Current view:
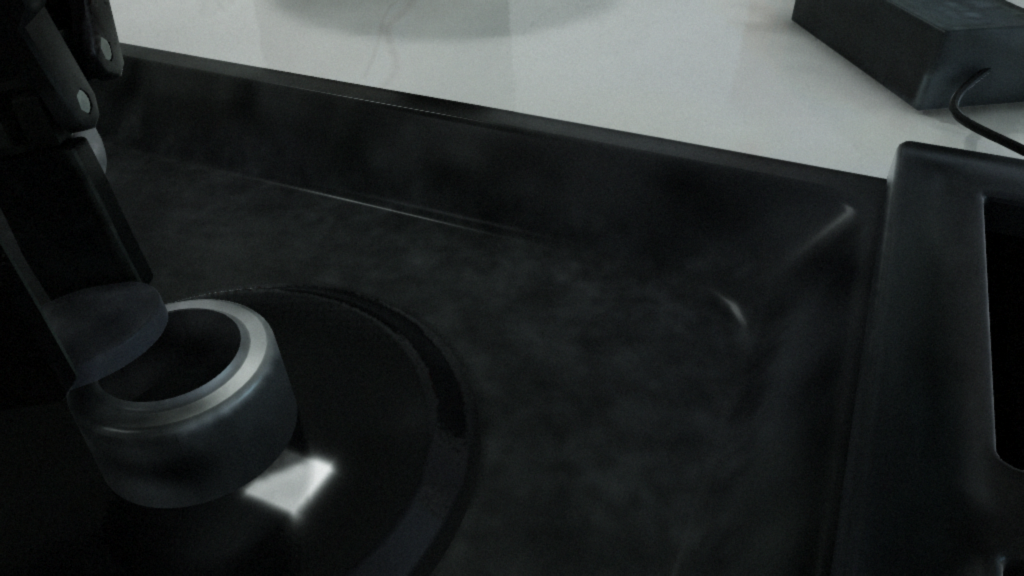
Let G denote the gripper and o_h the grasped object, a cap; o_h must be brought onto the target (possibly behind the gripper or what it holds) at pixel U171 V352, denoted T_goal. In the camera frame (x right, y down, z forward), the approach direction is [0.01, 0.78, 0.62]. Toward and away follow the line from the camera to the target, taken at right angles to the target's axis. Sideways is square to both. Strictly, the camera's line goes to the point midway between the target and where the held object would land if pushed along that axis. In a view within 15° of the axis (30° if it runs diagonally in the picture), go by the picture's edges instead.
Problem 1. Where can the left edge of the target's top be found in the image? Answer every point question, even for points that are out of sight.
(93,383)
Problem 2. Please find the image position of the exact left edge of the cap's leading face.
(0,381)
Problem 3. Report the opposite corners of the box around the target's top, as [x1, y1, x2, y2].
[92, 306, 245, 406]
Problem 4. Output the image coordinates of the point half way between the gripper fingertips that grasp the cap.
(74,345)
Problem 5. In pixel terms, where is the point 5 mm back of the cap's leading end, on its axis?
(77,326)
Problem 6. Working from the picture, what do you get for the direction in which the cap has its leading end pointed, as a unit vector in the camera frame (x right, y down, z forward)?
[0.15, 0.83, 0.53]
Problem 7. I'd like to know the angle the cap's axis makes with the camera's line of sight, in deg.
63.6°
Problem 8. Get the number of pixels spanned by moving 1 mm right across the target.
4.9
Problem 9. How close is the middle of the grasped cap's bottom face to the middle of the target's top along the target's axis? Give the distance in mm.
5 mm
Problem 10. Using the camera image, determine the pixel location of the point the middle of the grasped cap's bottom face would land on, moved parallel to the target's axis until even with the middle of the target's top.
(96,361)
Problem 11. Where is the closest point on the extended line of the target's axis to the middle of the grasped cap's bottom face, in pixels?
(164,336)
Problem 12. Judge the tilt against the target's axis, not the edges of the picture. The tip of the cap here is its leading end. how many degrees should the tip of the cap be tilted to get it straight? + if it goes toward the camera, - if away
-9.2°
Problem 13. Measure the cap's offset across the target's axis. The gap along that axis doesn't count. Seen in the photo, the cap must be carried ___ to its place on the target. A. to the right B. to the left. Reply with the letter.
A
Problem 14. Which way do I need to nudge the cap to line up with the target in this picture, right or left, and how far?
Right, 14 mm
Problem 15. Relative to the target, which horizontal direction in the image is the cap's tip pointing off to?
Right
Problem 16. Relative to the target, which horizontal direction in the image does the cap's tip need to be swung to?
Left
